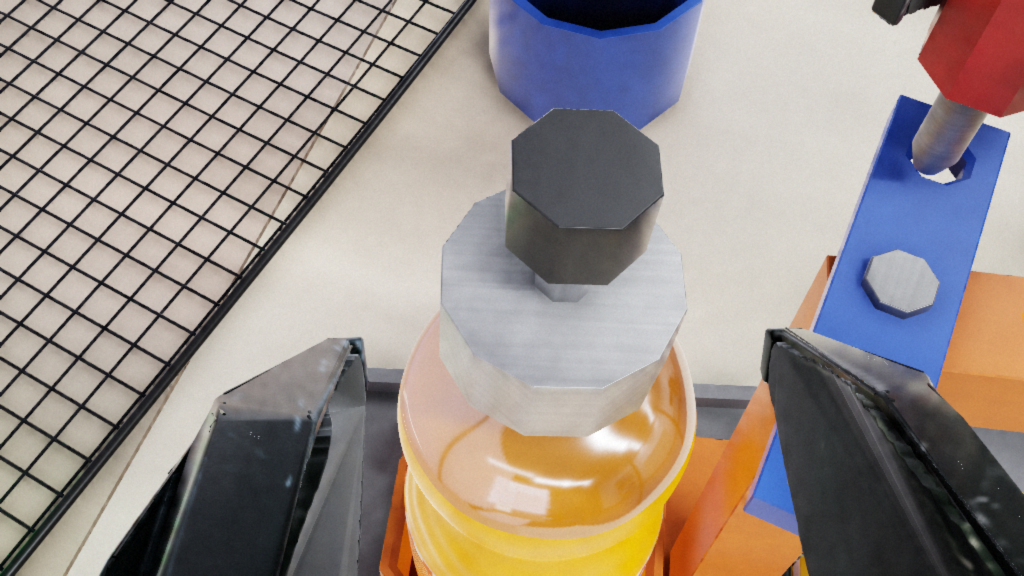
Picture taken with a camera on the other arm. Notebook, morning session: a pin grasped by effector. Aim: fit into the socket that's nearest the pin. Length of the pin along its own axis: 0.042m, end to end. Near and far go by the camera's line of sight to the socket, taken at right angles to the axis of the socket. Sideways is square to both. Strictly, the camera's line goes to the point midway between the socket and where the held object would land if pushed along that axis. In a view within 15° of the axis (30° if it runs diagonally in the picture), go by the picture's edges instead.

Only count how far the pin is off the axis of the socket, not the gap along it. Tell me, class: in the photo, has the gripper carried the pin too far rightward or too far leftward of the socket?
It has carried it too far leftward.

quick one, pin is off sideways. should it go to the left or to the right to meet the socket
to the right

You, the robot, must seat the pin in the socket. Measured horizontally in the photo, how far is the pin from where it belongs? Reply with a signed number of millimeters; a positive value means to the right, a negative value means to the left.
-1.2 mm

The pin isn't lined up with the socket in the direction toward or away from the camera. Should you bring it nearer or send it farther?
Farther

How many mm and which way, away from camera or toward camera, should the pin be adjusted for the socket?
7.5 mm away from the camera.

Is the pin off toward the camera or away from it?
toward
